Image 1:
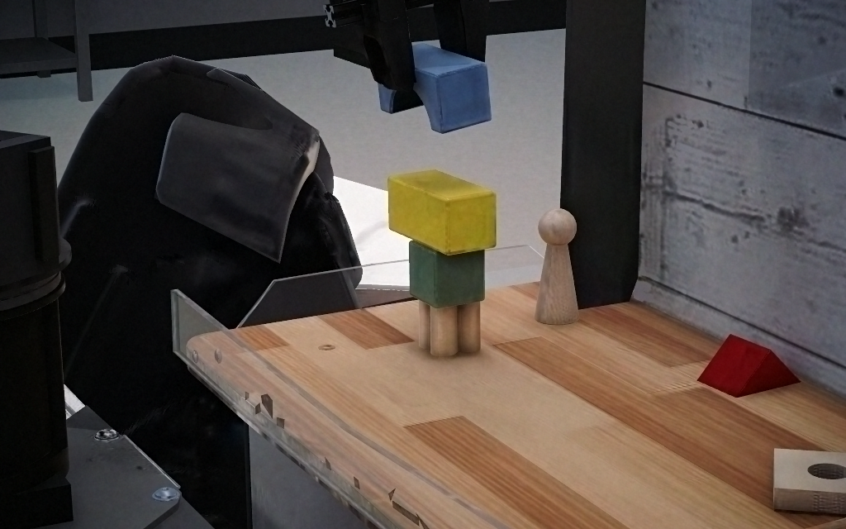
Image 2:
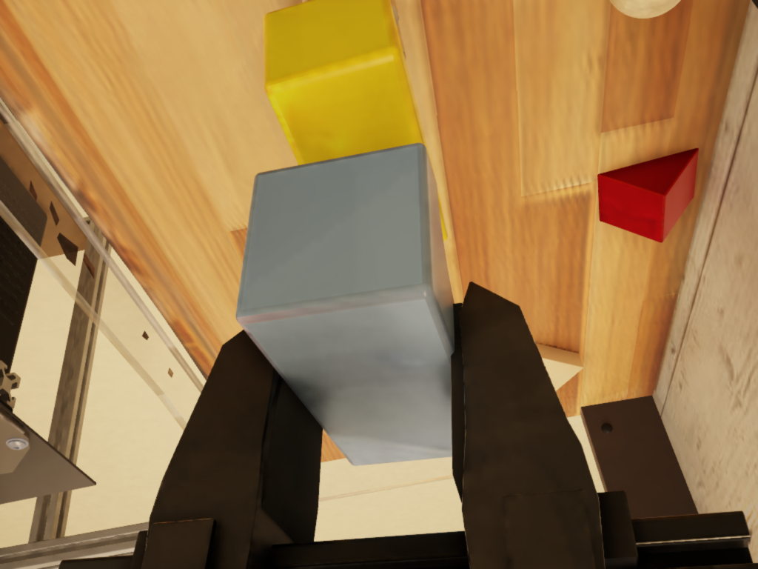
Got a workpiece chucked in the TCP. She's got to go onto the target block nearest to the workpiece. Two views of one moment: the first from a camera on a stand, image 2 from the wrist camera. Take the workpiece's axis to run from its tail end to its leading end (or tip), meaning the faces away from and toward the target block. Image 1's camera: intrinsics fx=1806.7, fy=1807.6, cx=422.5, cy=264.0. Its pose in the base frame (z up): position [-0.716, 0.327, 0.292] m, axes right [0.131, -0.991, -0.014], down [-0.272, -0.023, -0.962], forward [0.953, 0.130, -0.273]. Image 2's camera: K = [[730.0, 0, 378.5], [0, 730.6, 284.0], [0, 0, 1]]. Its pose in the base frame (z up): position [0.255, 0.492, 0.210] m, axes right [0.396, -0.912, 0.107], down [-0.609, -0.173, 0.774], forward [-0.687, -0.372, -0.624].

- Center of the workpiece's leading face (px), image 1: [435, 115]
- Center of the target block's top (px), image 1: [440, 183]
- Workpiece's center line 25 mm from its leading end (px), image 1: [430, 67]
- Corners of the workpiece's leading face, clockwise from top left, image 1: [379, 110], [428, 97], [492, 120], [442, 135]
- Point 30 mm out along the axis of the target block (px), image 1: [440, 123]
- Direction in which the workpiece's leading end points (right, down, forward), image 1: [0.10, 0.93, 0.36]
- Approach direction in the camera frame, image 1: [0.01, 0.96, 0.27]
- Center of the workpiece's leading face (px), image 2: [383, 261]
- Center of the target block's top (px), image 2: [367, 176]
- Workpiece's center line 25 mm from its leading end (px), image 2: [382, 376]
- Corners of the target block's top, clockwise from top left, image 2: [261, 88], [400, 49], [450, 243], [343, 269]
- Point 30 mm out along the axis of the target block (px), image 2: [382, 275]
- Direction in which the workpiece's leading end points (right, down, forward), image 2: [0.00, -0.82, 0.57]
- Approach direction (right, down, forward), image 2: [-0.11, -0.77, 0.62]
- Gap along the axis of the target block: 32.7 mm
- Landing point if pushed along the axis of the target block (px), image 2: [366, 150]
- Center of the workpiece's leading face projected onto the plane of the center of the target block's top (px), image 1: [436, 179]
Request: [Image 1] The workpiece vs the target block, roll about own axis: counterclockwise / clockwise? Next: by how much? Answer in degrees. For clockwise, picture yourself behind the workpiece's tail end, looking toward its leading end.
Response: Counterclockwise, 1°
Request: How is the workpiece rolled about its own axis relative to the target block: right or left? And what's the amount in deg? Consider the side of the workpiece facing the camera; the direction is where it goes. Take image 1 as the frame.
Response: Right, 1°
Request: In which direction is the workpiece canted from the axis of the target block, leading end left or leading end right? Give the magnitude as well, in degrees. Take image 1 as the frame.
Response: Right, 5°
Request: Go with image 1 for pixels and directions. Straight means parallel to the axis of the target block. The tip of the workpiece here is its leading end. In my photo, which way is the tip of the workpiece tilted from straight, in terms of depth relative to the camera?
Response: Away from the camera
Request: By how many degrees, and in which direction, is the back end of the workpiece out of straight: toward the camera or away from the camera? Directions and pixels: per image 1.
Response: 6°, toward the camera
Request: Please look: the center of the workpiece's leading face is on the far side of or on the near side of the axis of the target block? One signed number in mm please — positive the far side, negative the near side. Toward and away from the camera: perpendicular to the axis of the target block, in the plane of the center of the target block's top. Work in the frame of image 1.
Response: 7.3
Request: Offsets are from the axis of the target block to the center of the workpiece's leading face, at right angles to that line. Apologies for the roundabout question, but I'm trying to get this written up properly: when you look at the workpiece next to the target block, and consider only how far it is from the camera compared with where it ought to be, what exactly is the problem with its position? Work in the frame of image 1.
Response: It's too far from the camera
